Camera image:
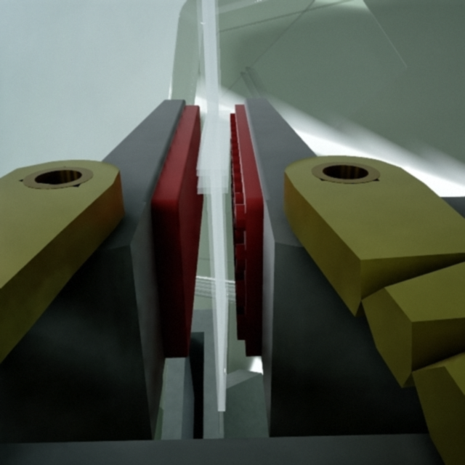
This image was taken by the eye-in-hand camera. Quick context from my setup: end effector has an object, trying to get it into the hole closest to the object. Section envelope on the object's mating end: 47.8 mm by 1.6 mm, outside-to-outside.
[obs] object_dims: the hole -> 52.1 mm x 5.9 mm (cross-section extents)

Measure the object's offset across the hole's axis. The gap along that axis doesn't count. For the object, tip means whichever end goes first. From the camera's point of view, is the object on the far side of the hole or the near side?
The far side

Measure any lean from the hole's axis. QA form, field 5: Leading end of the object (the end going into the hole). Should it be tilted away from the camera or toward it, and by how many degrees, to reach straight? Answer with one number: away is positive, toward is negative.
11°

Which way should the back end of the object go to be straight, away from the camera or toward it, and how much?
Toward the camera, 11 degrees.

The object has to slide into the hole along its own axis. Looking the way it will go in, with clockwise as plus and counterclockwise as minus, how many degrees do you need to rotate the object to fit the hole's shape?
-2°

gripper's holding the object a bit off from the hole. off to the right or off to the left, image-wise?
to the right
